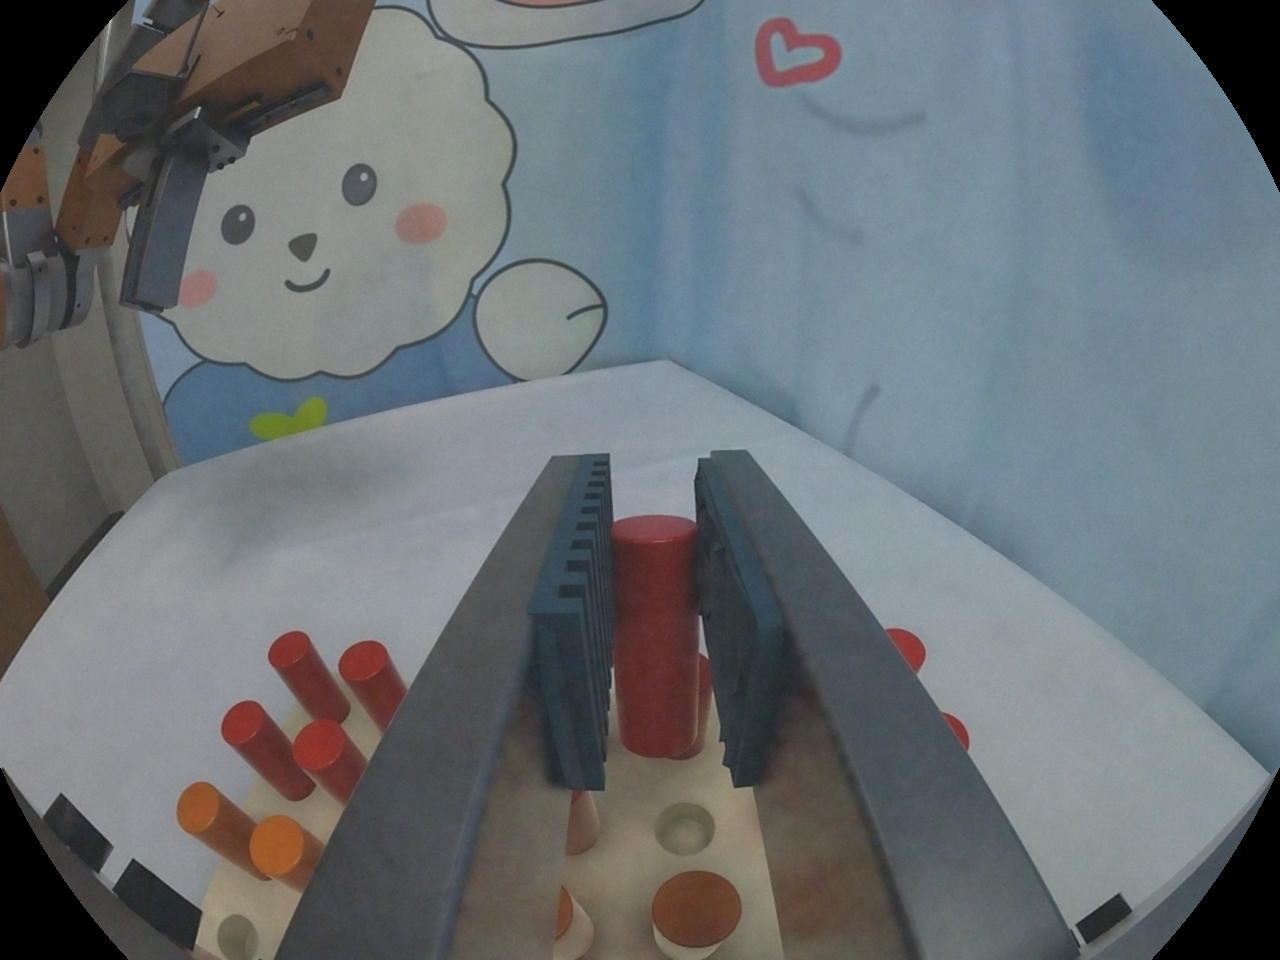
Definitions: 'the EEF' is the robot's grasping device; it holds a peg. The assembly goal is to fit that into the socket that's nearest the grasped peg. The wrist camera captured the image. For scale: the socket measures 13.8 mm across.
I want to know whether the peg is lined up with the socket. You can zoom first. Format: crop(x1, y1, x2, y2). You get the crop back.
crop(290, 400, 850, 960)
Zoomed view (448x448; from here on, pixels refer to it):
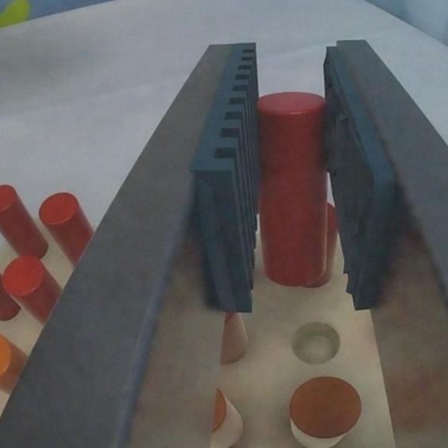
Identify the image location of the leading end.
(294, 267)
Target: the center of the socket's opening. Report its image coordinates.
(315, 342)
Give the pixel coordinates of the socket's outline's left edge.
(291, 341)
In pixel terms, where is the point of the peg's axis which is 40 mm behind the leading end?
(289, 102)
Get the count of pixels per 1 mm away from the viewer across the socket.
3.0
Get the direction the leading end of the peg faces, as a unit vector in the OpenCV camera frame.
[0.03, 0.98, 0.19]
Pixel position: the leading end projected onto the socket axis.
(320, 290)
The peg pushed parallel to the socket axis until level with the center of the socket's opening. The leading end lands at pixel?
(295, 323)
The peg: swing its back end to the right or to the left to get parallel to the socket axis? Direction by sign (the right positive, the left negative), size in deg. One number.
1
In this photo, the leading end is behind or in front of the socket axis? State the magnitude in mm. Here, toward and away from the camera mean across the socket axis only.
behind, 6.3 mm
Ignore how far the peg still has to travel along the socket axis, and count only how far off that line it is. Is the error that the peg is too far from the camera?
Yes
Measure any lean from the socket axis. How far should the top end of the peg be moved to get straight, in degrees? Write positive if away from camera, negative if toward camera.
-18°
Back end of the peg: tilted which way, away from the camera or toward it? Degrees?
Away from the camera, 18°
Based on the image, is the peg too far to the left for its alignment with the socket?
Yes
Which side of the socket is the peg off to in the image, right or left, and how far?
Left, 6.0 mm
